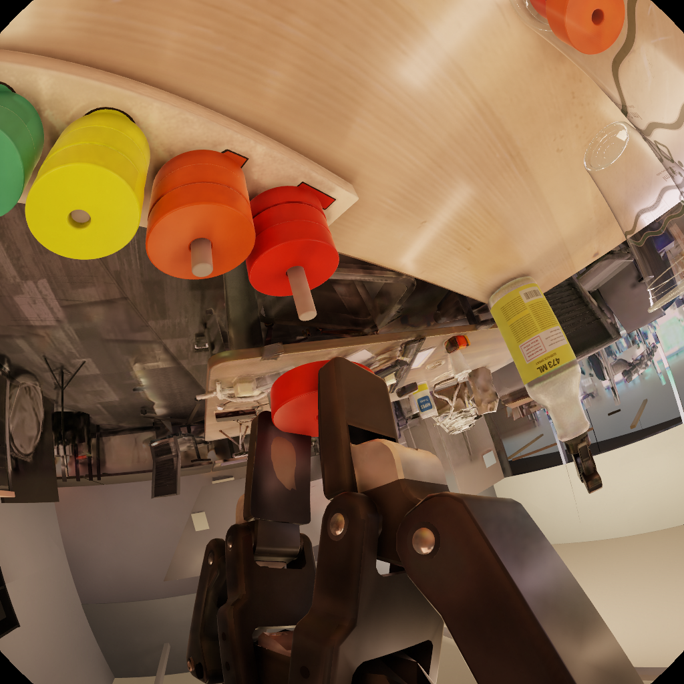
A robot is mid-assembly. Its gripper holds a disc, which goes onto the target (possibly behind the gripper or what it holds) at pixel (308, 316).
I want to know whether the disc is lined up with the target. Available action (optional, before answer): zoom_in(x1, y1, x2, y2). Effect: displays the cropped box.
zoom_in(210, 300, 390, 480)
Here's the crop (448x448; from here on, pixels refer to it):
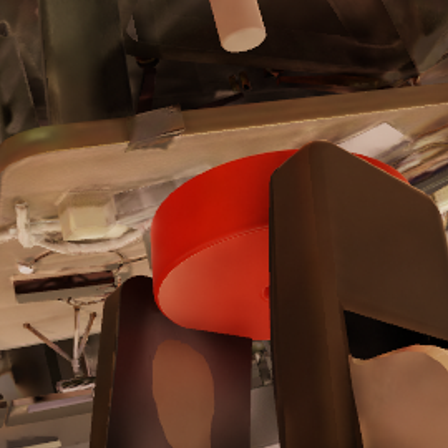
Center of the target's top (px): (244, 41)
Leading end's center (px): (283, 223)
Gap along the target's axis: 2.7 cm
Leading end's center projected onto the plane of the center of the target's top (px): (234, 50)

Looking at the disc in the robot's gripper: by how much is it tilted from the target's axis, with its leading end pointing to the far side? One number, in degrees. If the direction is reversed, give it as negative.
+16

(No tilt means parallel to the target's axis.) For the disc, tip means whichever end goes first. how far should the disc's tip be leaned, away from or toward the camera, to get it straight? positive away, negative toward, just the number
-16°

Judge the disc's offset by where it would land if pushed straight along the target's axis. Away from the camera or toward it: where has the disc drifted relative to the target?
Away from it

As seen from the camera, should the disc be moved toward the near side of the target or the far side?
near

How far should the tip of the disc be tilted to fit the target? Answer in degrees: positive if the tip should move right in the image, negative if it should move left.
-7°

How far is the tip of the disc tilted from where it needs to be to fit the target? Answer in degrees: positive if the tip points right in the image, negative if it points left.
+7°
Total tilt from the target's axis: 17 degrees
